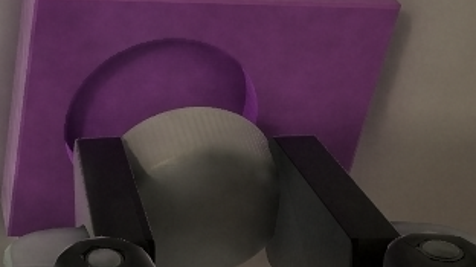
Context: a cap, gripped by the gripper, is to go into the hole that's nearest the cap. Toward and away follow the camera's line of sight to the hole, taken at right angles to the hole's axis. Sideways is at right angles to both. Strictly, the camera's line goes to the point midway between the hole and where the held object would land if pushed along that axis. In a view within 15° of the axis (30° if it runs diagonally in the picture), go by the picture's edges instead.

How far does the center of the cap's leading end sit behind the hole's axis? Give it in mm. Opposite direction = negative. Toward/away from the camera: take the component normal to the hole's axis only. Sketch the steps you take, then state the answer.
Leading end at [185, 176], hole at [160, 123]
Gap along the axis ≈ 13.2 mm
Pushed straight in, it lands at [165, 132]
Its miss has a component of 9.2 px away from the viewer
Scale that way ≈ 4.64 px/mm
Offset = 9.2 / 4.64 = 2.0 mm
Answer: 2.0
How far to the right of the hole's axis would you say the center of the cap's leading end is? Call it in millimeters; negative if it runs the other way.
0.1
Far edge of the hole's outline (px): [191, 193]
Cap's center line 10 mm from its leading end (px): [200, 218]
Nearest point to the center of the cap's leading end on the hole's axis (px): [180, 168]
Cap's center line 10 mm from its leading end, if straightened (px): [202, 215]
